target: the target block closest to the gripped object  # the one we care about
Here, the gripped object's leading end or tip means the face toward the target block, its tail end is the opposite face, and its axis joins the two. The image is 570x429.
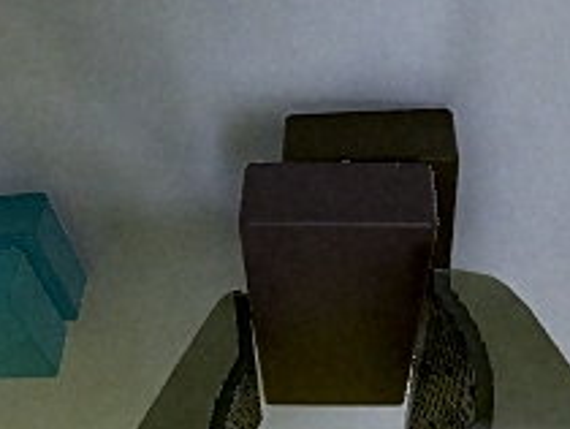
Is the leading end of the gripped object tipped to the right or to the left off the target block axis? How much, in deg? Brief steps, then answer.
Leading end at [335, 273]
10 mm back along its center line: [336, 319]
If it were straight, that would be at [336, 318]
The difference has a component of 0.1 px to the left
At about 5.69 px/mm, that's 0.1 / 5.69 = 0.0 mm
Its tail end leans asin(0.0 / 10) = 0° that way
Answer: 0°
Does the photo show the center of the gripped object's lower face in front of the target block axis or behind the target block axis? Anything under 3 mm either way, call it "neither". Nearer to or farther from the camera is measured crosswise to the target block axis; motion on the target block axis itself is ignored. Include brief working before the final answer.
Leading end at [335, 273], target block at [374, 271]
Gap along the axis ≈ 4.1 mm
Pushed straight on, it lands at [335, 256]
Its miss has a component of 15.8 px toward the viewer
Scale that way ≈ 3.26 px/mm
Offset = 15.8 / 3.26 = 4.8 mm
Answer: In front
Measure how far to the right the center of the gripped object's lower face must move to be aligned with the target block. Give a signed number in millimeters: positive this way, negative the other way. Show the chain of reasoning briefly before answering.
Leading end at [335, 273], target block at [374, 271]
Gap along the axis ≈ 4.1 mm
Pushed straight on, it lands at [335, 256]
Its miss has a component of 38.4 px to the left
Scale that way ≈ 5.31 px/mm
Offset = 38.4 / 5.31 = 7.2 mm
Answer: 7.2
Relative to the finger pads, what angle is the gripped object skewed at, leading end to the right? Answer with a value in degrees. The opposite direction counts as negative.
0
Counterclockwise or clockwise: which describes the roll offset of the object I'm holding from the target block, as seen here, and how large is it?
Clockwise, 4°.
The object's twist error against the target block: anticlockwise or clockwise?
The twist error is clockwise.
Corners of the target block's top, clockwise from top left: [277, 162], [462, 155], [444, 350], [310, 355]
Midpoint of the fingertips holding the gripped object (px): [336, 293]
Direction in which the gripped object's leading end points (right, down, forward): [0.00, -0.86, 0.51]
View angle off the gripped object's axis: 54°
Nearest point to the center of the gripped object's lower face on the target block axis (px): [375, 288]
